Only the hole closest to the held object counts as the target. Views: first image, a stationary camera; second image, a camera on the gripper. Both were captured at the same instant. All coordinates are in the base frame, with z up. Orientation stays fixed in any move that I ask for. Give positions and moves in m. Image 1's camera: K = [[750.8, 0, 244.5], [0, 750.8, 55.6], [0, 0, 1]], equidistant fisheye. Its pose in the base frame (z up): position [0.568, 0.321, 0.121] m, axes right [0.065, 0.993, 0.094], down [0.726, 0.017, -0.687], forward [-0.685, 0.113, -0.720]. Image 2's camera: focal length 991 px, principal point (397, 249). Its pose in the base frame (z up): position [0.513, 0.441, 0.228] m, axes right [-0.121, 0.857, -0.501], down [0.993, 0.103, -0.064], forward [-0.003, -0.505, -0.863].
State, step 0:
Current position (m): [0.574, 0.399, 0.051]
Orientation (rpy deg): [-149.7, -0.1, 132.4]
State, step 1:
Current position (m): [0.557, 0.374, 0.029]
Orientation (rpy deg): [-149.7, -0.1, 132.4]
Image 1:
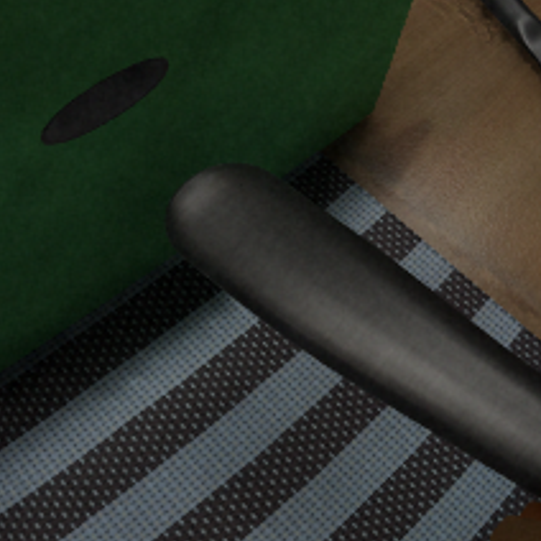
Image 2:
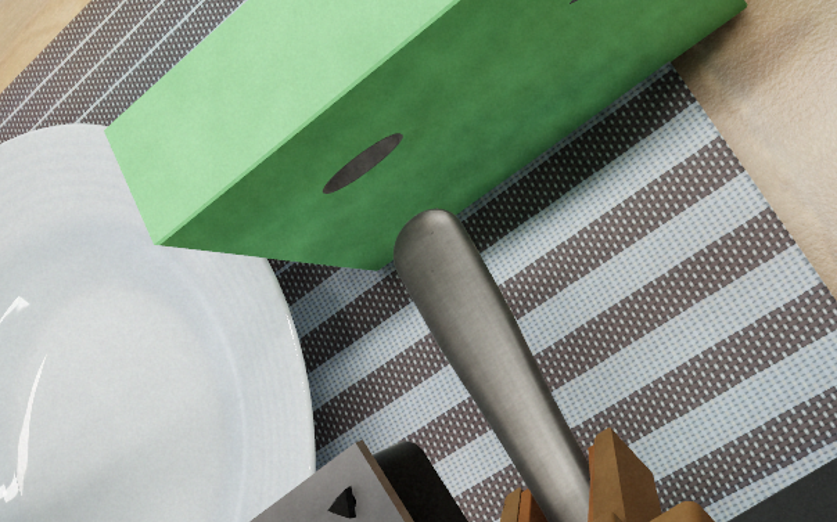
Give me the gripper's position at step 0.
[0.574, 0.399, 0.051]
